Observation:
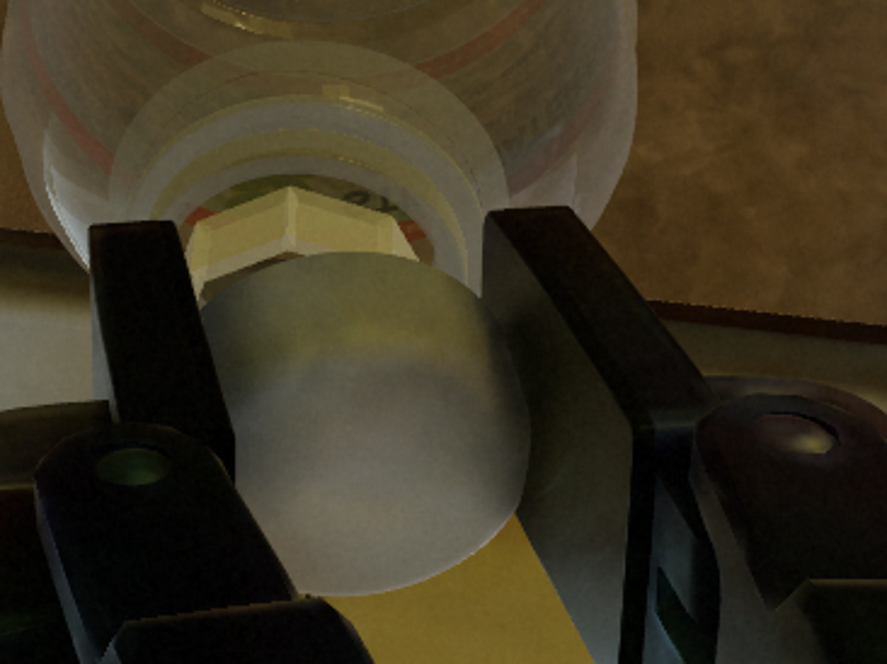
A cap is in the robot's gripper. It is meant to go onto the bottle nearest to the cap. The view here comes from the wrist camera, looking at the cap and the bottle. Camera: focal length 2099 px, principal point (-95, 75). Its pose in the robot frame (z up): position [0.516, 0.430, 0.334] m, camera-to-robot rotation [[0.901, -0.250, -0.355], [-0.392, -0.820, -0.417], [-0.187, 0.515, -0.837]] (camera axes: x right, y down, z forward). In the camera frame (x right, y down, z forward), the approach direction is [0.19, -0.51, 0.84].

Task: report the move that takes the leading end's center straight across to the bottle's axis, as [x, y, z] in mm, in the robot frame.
[-2.9, 0.4, 0.0]

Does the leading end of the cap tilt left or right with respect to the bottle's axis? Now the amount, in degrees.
10° left

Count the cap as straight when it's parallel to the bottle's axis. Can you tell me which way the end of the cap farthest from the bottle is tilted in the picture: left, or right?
Right

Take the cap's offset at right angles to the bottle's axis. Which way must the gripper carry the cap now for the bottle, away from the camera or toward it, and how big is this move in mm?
Away from the camera, 0.6 mm.

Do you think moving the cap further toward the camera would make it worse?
Yes

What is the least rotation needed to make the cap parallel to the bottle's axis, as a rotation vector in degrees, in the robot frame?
[-5, -9, 0]

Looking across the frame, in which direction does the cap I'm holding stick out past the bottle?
To the right.

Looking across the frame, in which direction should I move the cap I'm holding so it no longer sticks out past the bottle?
To the left.

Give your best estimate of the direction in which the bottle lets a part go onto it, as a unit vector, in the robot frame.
[0.00, 0.00, -1.00]

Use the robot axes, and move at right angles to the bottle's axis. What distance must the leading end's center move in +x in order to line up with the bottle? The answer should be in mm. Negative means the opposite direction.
-2.9

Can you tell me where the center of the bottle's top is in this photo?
(298, 348)

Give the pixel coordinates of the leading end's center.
(332, 387)

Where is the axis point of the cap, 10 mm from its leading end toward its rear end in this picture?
(354, 473)

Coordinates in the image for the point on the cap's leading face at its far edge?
(326, 514)

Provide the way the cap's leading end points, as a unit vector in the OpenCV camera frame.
[0.00, -0.54, 0.84]

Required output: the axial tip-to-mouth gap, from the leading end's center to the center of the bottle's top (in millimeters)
5.5

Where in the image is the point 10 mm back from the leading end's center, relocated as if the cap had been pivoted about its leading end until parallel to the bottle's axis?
(330, 470)

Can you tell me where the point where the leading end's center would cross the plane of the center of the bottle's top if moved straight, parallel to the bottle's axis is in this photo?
(334, 344)
